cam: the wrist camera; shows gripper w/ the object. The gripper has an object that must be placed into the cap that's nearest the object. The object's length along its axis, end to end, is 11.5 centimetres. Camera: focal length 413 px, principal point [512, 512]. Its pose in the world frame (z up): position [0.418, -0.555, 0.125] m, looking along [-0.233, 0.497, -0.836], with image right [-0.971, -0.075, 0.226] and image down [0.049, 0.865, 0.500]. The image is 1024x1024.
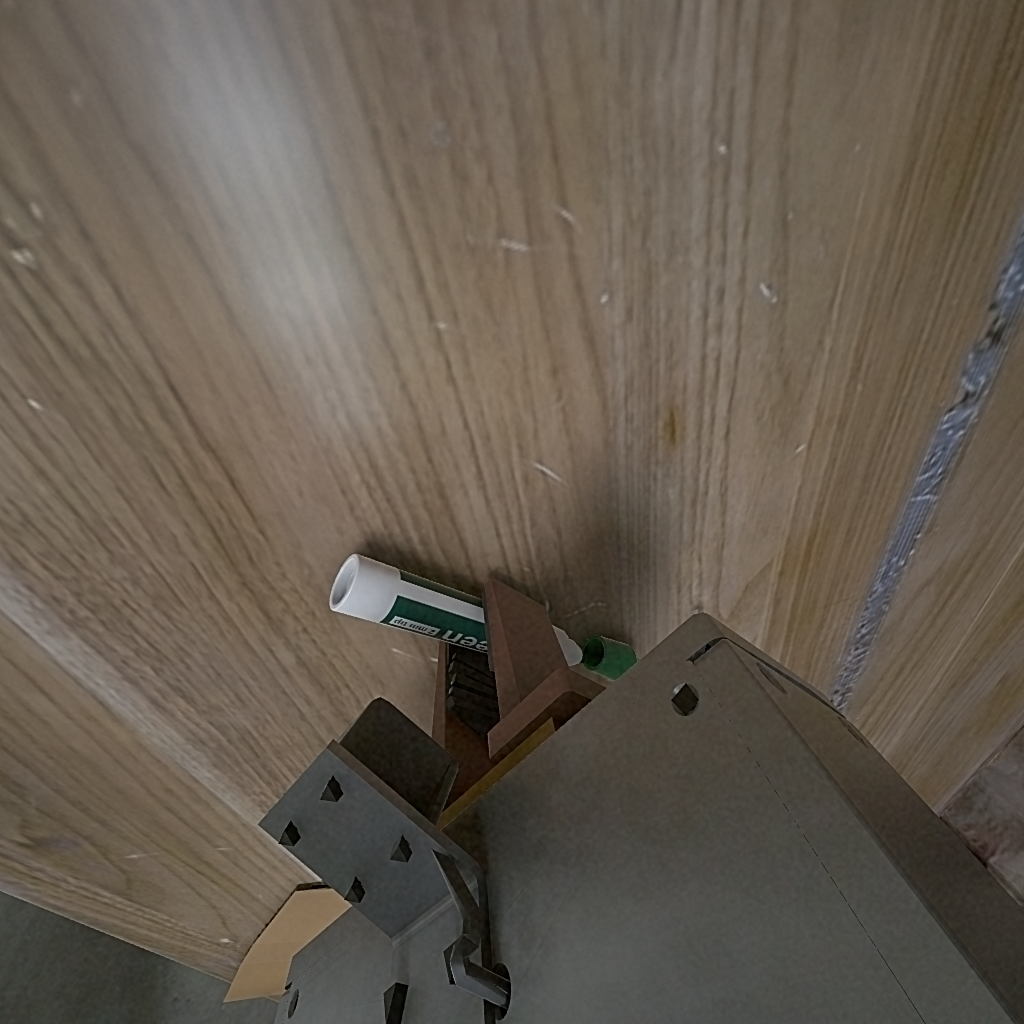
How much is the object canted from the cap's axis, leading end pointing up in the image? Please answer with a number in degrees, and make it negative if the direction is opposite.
1
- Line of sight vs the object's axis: 40°
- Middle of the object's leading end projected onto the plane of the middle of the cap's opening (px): [588, 659]
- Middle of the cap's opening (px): [593, 652]
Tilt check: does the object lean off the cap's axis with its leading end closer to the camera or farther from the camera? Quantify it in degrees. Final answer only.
Farther, 6°
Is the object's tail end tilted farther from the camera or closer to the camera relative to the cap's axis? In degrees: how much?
Closer, 6°
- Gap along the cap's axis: 1.3 mm
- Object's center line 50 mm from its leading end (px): [504, 632]
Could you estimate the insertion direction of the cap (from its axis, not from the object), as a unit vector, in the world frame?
[-0.85, 0.53, 0.00]
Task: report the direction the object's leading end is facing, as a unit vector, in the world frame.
[-0.82, 0.56, -0.09]
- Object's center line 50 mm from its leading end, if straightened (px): [497, 627]
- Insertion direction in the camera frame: [0.79, 0.41, 0.46]
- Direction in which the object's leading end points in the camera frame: [0.74, 0.40, 0.55]
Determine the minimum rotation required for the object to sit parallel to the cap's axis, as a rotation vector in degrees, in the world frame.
[3, 4, 3]
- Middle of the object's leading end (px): [586, 659]
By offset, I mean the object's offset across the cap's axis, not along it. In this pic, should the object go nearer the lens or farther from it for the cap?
Nearer
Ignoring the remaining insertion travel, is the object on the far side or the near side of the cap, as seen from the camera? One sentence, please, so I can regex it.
It is on the far side.
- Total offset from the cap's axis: 4.0 mm
